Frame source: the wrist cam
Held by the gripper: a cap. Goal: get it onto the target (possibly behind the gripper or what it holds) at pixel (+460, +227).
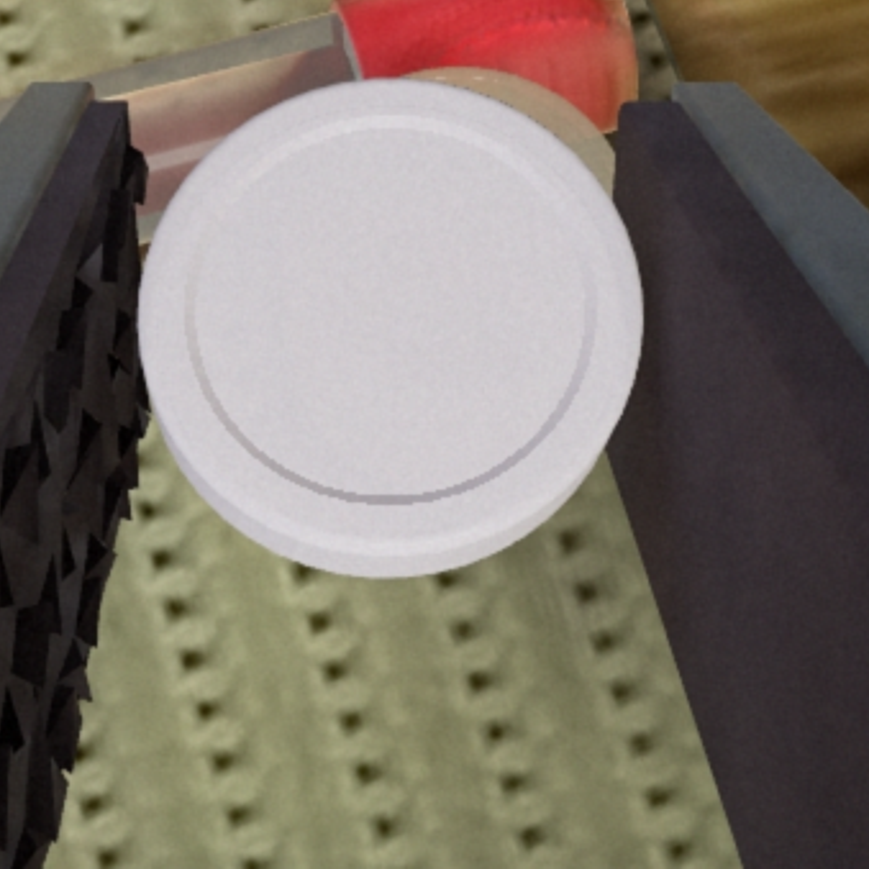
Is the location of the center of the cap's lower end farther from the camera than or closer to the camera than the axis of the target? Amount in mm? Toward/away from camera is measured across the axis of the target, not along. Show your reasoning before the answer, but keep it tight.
Leading end at [385, 341], target at [460, 227]
Gap along the axis ≈ 16.8 mm
Pushed straight on, it lands at [372, 418]
Its miss has a component of 204.8 px closer to the camera
Scale that way ≈ 16.23 px/mm
Offset = 204.8 / 16.23 = 12.6 mm
Final answer: 12.6 mm closer
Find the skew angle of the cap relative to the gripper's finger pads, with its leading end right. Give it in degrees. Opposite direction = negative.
0
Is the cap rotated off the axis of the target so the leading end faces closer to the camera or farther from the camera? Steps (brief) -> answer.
Leading end at [385, 341]
10 mm back along its center line: [391, 271]
If it were straight, that would be at [396, 279]
The difference has a component of 6.7 px farther from the camera
At about 21.95 px/mm, that's 6.7 / 21.95 = 0.3 mm
Its top leans asin(0.3 / 10) = 2° that way, so its leading end points closer to the camera
Final answer: Closer
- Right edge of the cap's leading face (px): [625, 392]
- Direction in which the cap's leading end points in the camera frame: [0.02, 0.29, 0.96]
